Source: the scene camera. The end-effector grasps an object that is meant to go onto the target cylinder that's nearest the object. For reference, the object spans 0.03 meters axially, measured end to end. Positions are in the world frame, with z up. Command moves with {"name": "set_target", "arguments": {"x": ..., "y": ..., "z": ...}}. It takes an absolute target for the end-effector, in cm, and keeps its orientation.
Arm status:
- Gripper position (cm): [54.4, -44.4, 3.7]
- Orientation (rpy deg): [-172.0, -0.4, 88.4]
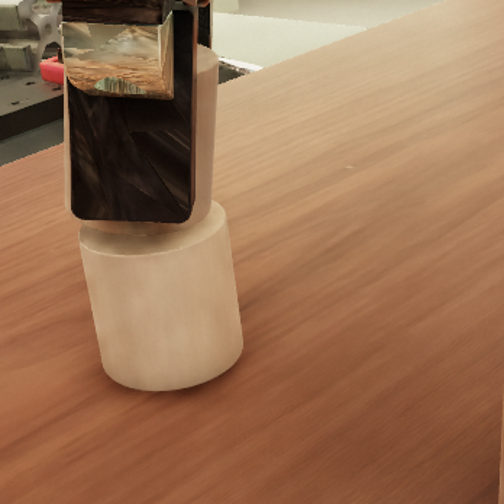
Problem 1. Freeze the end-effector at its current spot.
{"name": "set_target", "arguments": {"x": 54.4, "y": -44.4, "z": 3.7}}

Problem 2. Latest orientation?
[-172.0, -0.4, 88.4]

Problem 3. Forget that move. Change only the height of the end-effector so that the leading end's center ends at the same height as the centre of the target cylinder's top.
{"name": "set_target", "arguments": {"x": 54.4, "y": -44.4, "z": 3.4}}
